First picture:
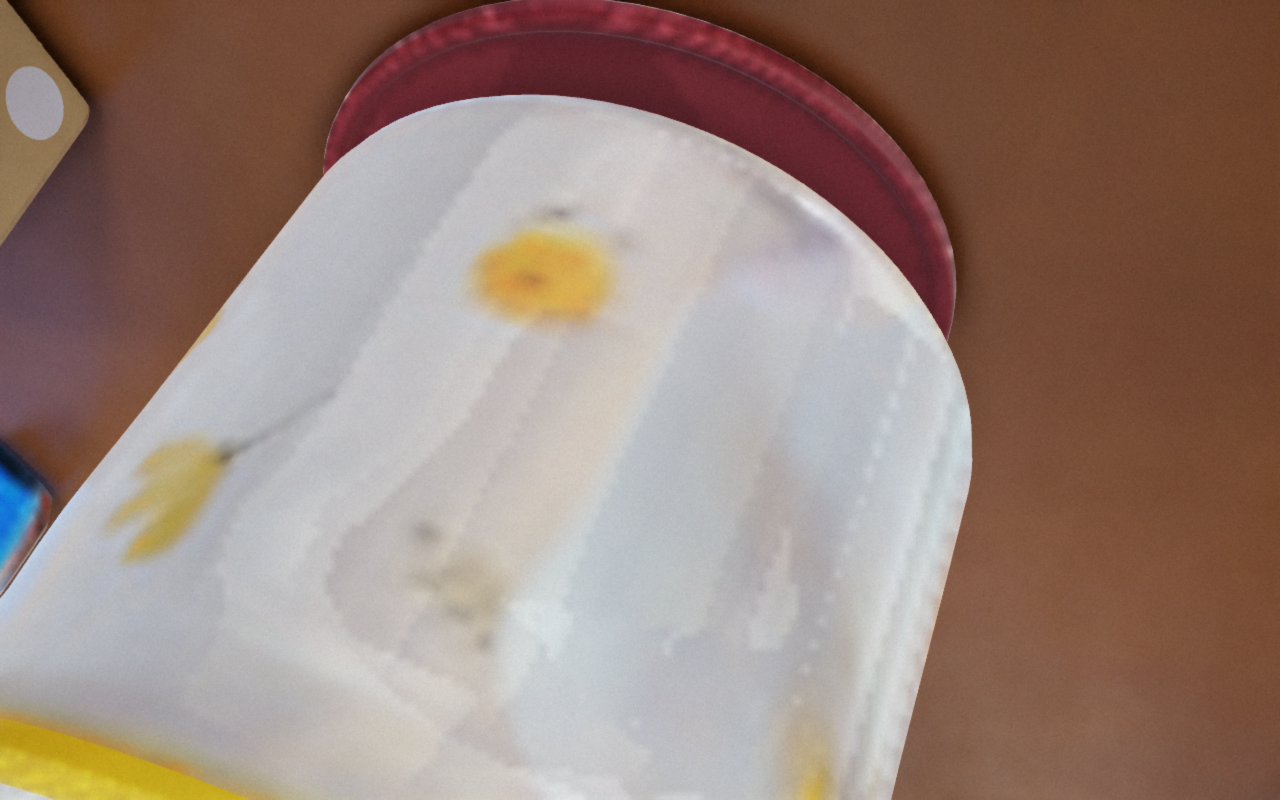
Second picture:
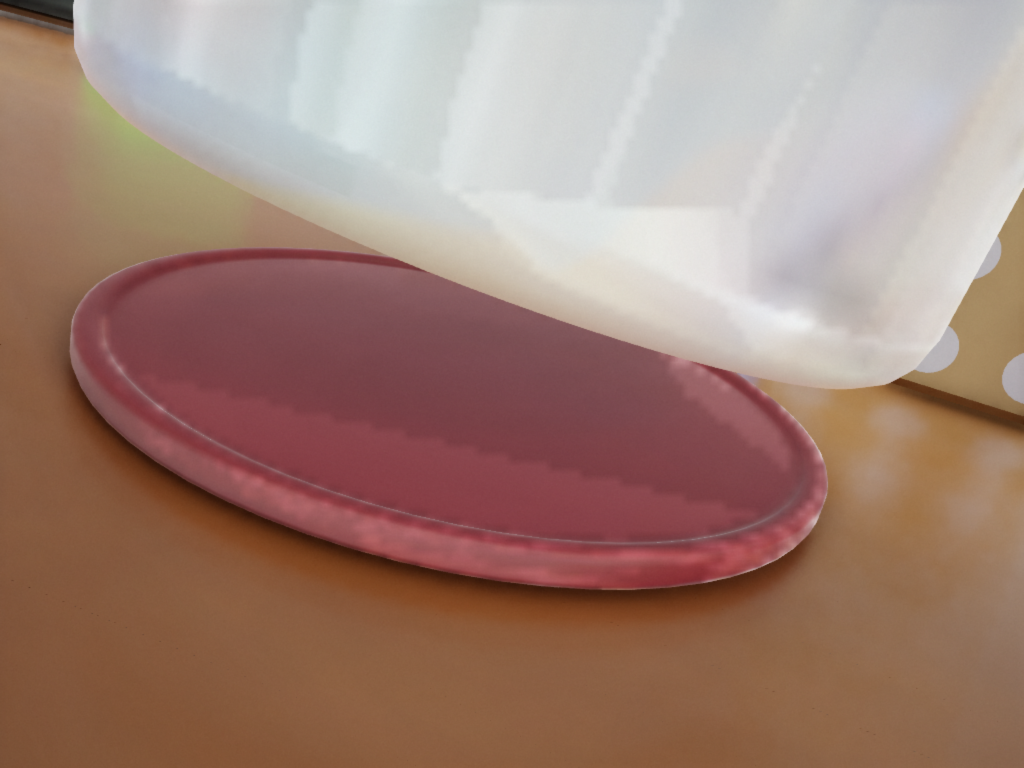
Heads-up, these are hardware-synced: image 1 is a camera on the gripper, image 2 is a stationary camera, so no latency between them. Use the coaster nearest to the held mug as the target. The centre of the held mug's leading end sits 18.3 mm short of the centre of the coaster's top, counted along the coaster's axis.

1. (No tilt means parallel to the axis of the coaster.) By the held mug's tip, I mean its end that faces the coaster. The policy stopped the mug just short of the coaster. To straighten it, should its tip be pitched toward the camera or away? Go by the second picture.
Its tip should be pitched away from the camera.

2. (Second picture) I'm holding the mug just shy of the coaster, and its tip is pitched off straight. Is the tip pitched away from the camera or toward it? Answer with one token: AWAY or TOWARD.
TOWARD

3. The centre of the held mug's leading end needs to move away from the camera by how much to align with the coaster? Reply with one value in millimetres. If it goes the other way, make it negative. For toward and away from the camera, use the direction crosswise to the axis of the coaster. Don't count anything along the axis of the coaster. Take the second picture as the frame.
6.8

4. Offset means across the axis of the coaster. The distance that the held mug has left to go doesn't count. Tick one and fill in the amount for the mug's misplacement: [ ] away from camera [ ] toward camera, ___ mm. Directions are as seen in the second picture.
Toward camera, 6.8 mm

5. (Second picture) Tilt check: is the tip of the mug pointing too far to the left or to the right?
left

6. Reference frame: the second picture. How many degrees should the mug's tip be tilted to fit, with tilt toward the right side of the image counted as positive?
6.8°
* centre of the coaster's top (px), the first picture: (627, 278)
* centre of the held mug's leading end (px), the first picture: (630, 368)
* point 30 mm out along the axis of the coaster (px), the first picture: (568, 452)
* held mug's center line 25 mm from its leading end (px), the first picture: (558, 517)
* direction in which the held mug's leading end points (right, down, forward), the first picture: [0.34, -0.72, 0.61]
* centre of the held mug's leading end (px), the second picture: (507, 221)
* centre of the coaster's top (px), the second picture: (471, 353)
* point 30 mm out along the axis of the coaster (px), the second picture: (529, 110)
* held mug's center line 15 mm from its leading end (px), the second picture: (556, 87)
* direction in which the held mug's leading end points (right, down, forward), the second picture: [-0.35, 0.89, 0.30]
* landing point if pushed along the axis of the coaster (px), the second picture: (471, 372)
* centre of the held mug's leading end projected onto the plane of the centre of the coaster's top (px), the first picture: (663, 264)

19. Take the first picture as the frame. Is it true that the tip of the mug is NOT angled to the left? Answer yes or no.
yes

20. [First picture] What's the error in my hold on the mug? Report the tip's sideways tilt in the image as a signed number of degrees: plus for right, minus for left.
6.4°
